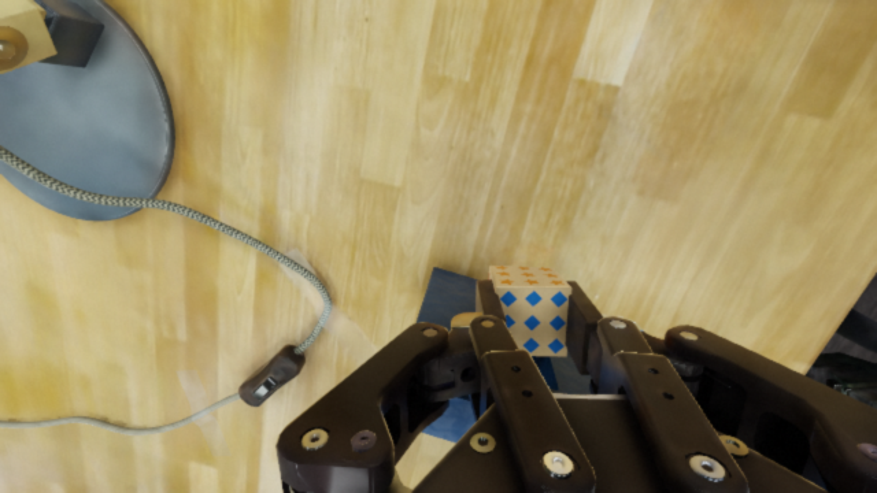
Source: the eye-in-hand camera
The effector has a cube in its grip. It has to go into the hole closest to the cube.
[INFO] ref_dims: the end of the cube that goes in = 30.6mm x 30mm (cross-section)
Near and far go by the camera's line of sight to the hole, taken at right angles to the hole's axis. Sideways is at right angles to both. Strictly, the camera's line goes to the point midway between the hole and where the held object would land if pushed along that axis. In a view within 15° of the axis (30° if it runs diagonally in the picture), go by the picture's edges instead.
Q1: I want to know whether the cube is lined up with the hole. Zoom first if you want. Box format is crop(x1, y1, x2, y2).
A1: crop(400, 260, 620, 480)
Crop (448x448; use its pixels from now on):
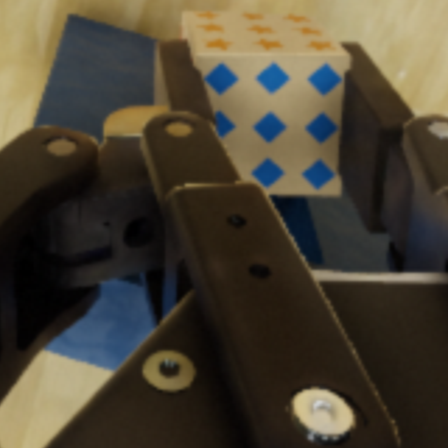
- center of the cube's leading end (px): [251, 165]
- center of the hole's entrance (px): [245, 199]
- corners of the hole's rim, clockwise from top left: [177, 142], [302, 180], [325, 267], [178, 223]
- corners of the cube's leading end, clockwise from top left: [175, 133], [303, 138], [341, 202], [189, 195]
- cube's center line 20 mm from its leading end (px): [258, 78]
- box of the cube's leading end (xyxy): [175, 133, 341, 202]
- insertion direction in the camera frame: [-0.26, 0.90, 0.35]
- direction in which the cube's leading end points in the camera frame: [-0.03, 0.98, 0.22]
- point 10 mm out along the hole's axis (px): [260, 165]
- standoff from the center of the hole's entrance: 14.6 mm
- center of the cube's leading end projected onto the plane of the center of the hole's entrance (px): [228, 217]

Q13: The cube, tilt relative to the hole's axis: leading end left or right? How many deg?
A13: 16.0° right

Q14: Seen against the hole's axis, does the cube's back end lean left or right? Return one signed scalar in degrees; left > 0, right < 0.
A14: 16.0

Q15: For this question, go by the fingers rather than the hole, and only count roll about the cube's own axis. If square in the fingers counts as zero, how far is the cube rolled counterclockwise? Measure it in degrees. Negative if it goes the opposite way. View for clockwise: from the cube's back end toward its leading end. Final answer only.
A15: 0.5

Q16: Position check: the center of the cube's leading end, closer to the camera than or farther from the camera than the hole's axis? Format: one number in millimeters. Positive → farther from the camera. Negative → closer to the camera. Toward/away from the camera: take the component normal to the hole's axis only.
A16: -9.9

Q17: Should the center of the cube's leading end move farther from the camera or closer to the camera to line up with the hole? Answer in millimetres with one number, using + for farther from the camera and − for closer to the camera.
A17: 9.9

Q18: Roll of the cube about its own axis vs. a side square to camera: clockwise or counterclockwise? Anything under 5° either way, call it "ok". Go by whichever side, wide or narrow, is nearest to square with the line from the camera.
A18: counterclockwise

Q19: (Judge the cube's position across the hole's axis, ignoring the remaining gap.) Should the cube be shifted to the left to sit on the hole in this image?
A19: No

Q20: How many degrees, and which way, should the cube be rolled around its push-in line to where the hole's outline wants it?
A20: 3.6° clockwise.

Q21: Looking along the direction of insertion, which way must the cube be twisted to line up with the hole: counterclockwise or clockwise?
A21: clockwise
